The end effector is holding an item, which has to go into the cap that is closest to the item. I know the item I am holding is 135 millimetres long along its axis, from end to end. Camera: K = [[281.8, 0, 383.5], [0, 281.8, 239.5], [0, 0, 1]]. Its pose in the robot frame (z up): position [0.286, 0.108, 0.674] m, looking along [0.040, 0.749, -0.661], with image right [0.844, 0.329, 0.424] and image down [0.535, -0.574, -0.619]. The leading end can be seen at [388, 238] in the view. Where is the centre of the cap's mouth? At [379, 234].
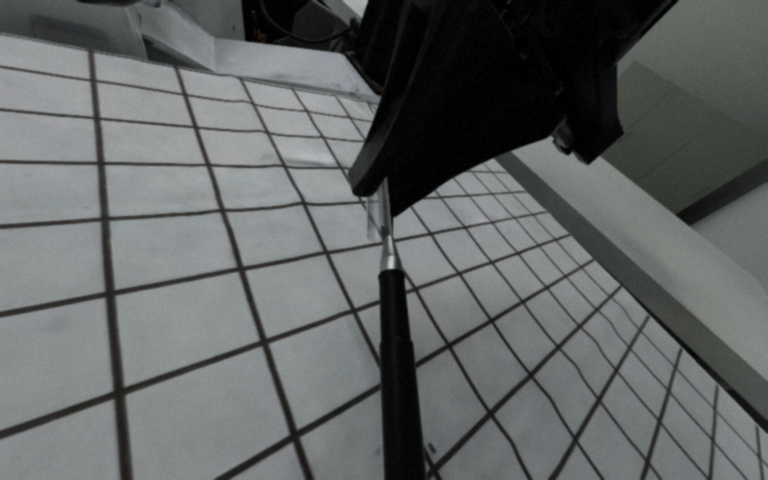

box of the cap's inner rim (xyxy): [367, 226, 391, 242]
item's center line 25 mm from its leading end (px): [393, 303]
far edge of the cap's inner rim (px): [379, 242]
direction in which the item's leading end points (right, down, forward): [-0.04, -0.79, 0.62]

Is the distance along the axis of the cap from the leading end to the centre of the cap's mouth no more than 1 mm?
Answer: no
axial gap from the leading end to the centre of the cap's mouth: 7 mm
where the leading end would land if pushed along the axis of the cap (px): [387, 224]
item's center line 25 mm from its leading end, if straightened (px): [393, 301]

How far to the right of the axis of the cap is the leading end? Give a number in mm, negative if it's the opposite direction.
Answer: 3

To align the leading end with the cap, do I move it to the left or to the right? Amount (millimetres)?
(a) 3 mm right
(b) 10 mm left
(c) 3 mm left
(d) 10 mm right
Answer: c

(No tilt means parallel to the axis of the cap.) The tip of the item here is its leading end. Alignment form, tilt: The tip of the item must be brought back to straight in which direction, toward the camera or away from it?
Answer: The tip must be brought back 4.1° away from the camera.

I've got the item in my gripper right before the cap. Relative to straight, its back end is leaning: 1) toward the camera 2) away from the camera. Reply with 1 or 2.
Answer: 2

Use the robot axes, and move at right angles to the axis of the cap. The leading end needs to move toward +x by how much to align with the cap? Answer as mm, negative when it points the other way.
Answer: -1

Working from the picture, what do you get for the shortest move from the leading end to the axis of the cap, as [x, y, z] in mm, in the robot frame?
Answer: [-0.5, -0.3, -6.2]

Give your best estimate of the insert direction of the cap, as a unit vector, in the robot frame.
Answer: [-0.41, 0.91, -0.01]

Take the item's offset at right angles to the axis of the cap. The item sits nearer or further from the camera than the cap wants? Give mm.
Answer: Nearer, 5 mm.

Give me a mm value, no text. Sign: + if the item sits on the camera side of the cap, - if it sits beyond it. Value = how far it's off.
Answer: 5
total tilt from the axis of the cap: 4.1°
